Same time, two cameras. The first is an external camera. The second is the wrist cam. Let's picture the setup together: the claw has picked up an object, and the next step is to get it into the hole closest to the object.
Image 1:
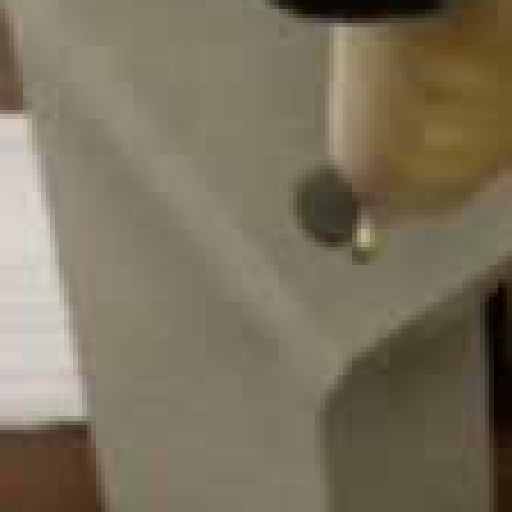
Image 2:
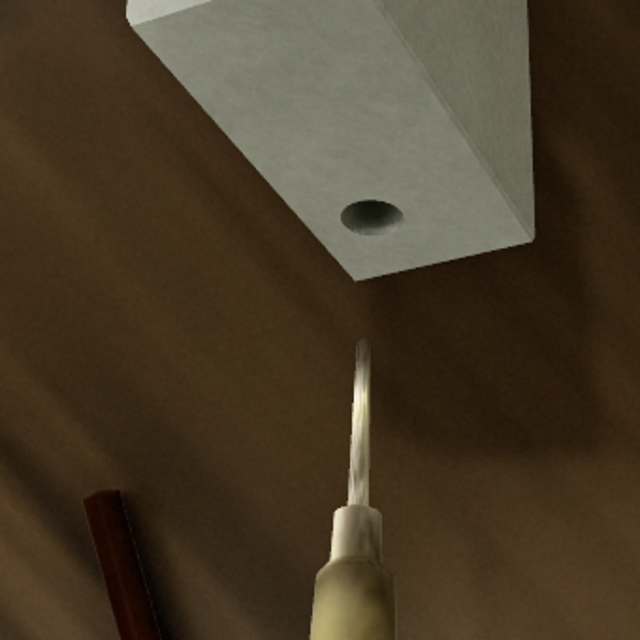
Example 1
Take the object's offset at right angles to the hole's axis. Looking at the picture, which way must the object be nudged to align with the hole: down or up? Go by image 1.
Up
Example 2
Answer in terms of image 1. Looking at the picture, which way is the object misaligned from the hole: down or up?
Down
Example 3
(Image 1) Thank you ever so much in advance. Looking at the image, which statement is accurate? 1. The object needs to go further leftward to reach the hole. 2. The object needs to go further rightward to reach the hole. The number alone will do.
1
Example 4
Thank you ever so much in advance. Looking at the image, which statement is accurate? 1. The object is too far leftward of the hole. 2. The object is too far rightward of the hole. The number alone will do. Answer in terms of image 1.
2
